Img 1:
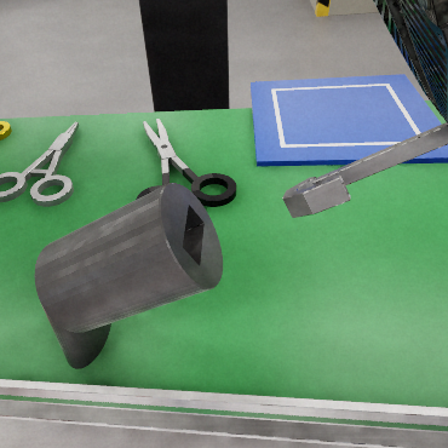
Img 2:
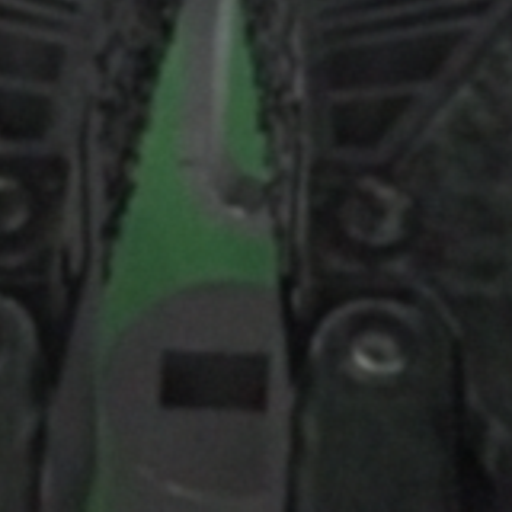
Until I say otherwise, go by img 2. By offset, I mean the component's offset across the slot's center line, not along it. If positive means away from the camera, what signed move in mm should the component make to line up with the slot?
-3.6 mm
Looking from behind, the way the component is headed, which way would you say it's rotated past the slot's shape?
Clockwise.
